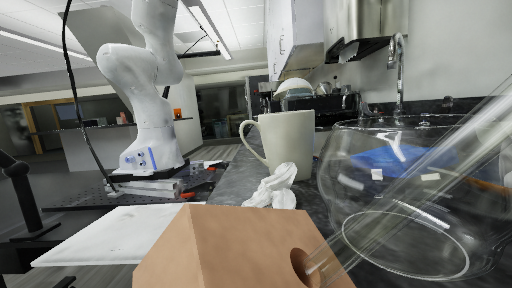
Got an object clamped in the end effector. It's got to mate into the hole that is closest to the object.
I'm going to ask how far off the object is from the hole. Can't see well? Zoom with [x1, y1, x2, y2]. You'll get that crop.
[280, 128, 440, 288]
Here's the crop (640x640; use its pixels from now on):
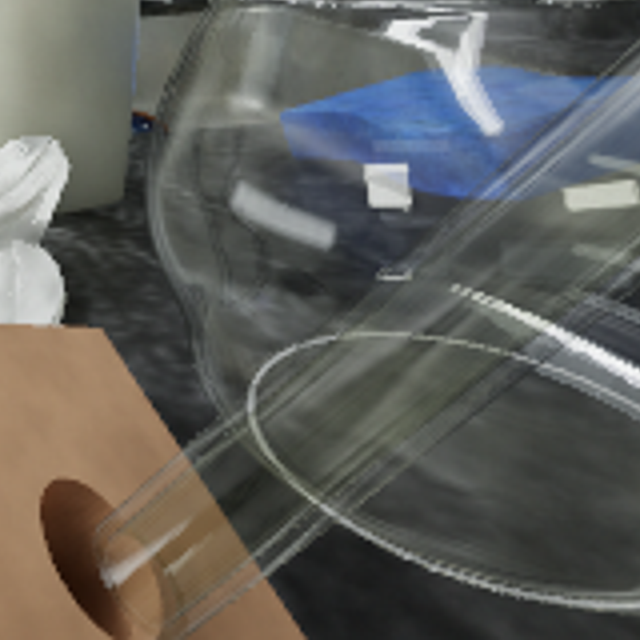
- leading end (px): [139, 579]
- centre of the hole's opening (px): [101, 556]
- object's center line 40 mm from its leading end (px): [508, 272]
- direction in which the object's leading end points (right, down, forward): [-0.55, 0.77, 0.33]
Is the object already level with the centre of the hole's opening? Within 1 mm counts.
yes
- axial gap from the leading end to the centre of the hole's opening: 1 mm
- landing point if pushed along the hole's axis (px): [132, 584]
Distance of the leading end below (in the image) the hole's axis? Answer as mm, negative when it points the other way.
3
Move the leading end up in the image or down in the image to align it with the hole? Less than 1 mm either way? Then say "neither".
up
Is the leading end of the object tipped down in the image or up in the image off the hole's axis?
down
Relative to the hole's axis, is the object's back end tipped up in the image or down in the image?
up
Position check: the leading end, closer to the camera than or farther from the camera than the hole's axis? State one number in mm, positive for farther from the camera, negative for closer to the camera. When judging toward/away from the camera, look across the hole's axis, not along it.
2
